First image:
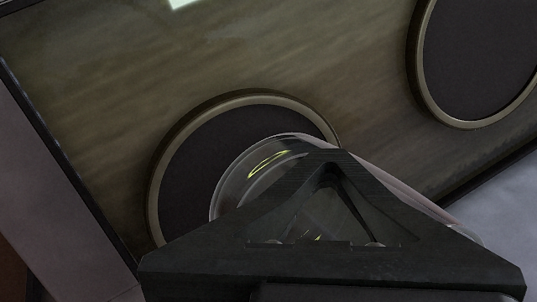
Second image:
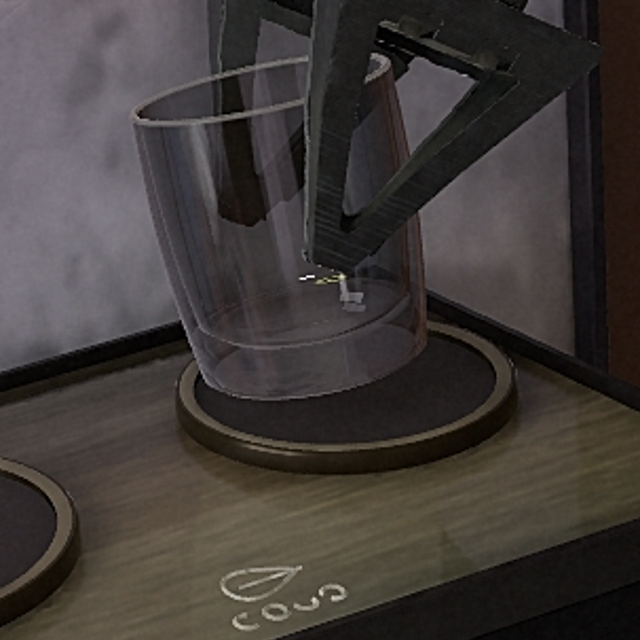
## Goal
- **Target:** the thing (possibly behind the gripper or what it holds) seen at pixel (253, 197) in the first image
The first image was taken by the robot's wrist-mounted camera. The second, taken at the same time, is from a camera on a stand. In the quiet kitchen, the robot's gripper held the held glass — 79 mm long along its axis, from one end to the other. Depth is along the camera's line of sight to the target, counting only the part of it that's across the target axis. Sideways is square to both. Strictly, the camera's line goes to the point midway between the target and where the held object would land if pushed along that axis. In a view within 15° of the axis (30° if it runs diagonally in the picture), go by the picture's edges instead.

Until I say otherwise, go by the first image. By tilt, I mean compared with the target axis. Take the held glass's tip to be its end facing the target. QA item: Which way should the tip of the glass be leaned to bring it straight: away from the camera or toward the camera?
The tip should be leaned 8.3° away from the camera.
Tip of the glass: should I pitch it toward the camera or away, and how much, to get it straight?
Away, 8.3°
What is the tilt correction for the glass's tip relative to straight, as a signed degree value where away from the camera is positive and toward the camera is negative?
+8.3°
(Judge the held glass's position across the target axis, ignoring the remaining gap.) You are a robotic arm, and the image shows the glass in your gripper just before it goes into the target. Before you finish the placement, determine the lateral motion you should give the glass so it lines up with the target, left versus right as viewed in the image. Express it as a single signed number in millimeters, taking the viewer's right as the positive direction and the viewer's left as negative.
-6.4 mm
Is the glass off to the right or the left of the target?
It's off to the right.
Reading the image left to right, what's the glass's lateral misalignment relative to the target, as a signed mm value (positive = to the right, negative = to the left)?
+6.4 mm
